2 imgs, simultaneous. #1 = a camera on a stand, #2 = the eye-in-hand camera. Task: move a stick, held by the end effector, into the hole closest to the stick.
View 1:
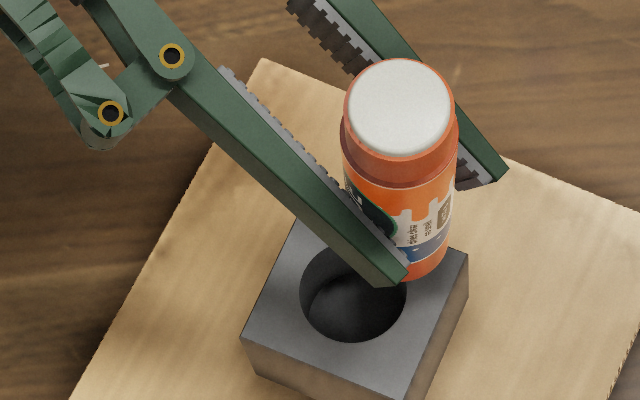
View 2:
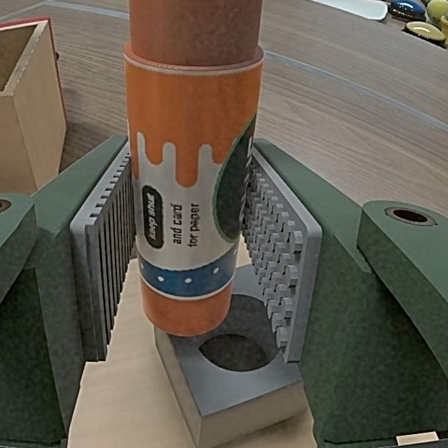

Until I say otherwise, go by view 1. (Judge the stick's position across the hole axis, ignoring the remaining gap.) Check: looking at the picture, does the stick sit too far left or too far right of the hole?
Too far right
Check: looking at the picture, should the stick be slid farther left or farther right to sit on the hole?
Farther left
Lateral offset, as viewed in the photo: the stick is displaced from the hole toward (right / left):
Right
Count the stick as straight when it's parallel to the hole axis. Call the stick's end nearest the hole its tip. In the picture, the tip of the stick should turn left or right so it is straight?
right
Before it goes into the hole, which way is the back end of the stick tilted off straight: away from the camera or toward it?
The back end is tilted 4° toward the camera.
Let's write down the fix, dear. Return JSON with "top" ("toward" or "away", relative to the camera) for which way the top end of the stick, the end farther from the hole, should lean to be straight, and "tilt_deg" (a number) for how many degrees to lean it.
{"top": "away", "tilt_deg": 4}
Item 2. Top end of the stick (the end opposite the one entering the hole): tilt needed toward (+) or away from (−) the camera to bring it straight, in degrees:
-4°
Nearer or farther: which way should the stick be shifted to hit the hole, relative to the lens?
Nearer
